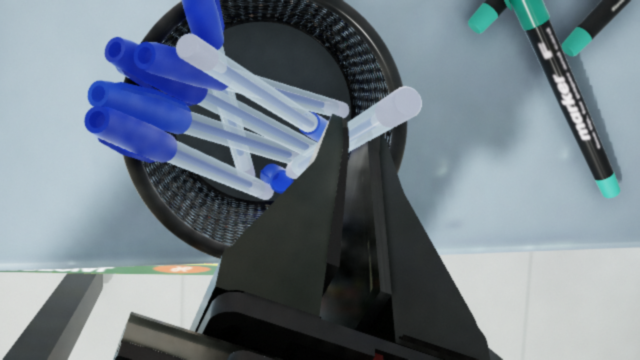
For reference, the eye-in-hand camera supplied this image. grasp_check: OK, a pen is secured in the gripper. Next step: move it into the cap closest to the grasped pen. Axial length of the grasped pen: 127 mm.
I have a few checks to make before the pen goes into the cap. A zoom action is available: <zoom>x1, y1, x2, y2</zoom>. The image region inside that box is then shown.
<zoom>240, 130, 340, 230</zoom>
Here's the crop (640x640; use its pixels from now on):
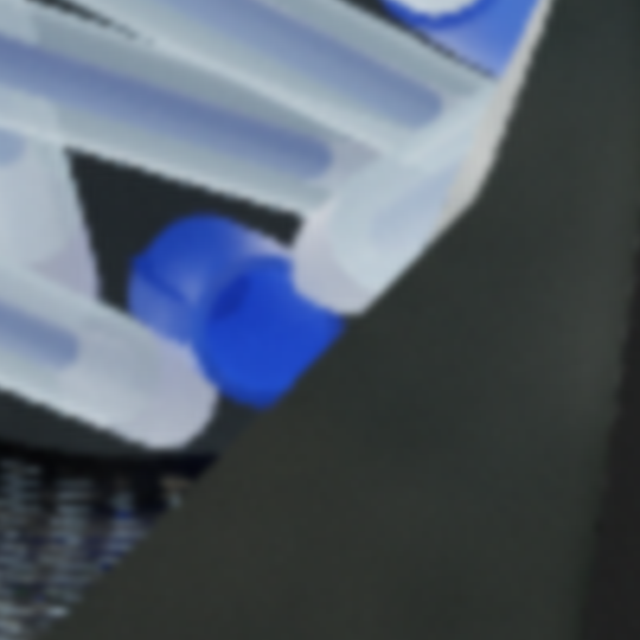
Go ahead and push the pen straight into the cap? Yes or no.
No. Swing the pen's back end 6° left and 13° toward the bottom of the picture, pivoting on its leading end. Shift the pen 1.7 mm left and 2.7 mm toward the bottom of the picture. Then push it straight in.
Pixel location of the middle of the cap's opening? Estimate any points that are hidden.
[267, 330]
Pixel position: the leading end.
[296, 288]
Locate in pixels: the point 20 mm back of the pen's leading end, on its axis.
[373, 241]
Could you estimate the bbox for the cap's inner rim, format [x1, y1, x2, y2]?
[206, 269, 328, 391]
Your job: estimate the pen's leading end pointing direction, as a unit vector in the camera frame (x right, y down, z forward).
[-0.26, 0.13, 0.96]
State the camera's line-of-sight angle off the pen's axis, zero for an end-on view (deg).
15
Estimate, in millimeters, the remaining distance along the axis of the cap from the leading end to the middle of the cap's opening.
Unclear from nearly end-on: probably 0 to 16 mm. A look from the side would settle it.
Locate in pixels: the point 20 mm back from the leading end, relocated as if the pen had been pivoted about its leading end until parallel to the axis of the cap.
[339, 320]
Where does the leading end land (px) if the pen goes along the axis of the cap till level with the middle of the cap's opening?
[294, 286]
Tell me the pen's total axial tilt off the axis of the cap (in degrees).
14
